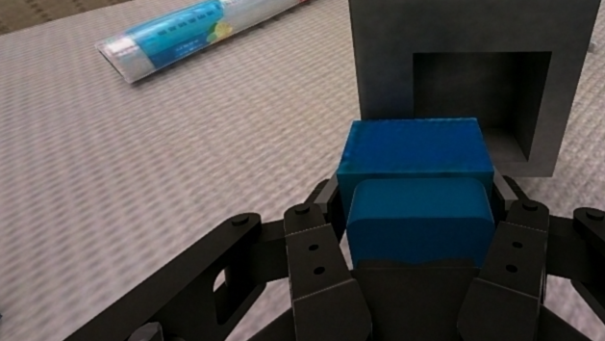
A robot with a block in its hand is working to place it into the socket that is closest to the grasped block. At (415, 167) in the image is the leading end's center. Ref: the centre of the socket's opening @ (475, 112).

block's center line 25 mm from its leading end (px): (416, 203)
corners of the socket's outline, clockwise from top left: (412, 52), (552, 51), (527, 162), (413, 162)
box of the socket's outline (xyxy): [412, 51, 552, 162]
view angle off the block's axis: 42 deg
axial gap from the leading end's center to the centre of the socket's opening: 4.1 mm
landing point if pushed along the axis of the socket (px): (415, 162)
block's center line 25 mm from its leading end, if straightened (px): (416, 202)
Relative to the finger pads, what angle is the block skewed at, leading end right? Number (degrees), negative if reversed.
0
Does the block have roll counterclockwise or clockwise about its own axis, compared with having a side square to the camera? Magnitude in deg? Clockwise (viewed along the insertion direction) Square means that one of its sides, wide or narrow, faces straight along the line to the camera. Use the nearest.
1 deg counterclockwise
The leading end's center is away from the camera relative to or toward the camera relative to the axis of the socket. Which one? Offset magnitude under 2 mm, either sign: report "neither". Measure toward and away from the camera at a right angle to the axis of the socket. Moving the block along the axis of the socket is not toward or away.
away
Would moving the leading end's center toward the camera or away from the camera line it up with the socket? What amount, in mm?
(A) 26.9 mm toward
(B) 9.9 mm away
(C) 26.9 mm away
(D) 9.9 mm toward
A
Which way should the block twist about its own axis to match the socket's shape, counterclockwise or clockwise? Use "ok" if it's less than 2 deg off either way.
ok
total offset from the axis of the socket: 45.2 mm
